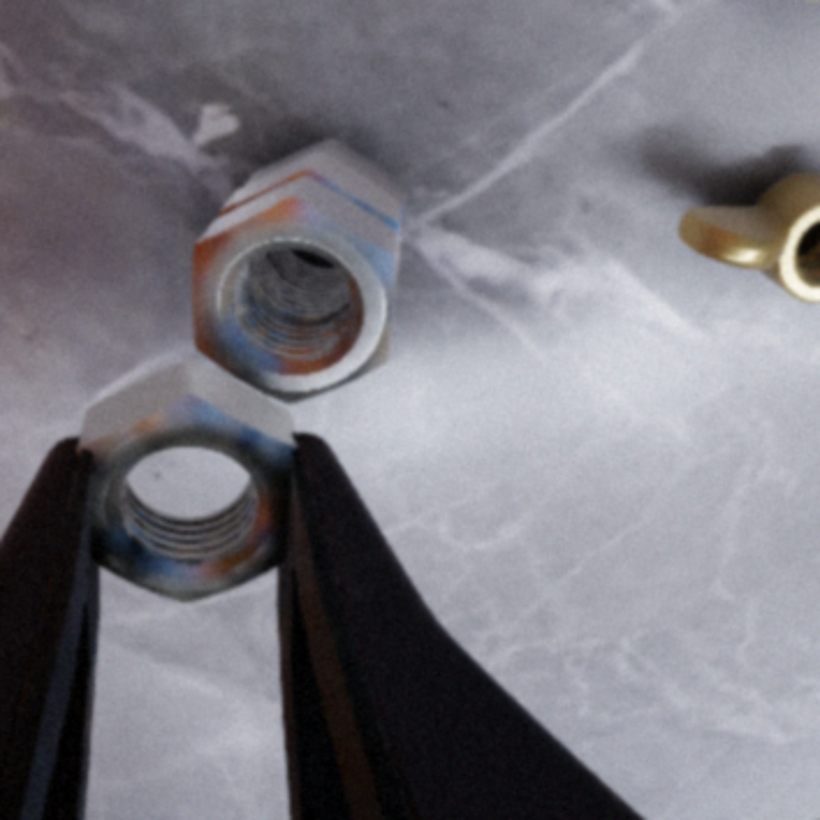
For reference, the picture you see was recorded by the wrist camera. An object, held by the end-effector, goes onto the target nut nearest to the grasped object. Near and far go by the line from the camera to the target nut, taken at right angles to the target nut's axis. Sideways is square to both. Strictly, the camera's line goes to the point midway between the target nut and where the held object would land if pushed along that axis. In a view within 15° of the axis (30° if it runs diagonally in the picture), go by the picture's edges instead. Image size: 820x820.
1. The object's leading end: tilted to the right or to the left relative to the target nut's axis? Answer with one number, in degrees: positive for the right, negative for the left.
-12.7
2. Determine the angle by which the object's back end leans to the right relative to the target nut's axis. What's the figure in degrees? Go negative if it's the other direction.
12.7
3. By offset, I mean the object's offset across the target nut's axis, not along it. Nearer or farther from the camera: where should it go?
nearer
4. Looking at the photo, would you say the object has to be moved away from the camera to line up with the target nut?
No
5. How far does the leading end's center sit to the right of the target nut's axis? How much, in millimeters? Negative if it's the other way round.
-3
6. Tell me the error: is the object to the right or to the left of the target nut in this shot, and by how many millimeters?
To the left, 3 millimeters
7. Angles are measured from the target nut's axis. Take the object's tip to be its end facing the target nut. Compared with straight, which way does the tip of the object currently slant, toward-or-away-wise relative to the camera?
Away from the camera
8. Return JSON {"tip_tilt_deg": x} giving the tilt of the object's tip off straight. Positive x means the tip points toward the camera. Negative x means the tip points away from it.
{"tip_tilt_deg": -10.0}
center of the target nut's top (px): [287, 310]
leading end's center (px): [187, 459]
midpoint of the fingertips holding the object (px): [188, 472]
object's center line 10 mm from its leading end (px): [188, 501]
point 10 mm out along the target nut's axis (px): [272, 346]
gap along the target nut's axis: 9 mm
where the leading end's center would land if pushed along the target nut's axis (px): [205, 423]
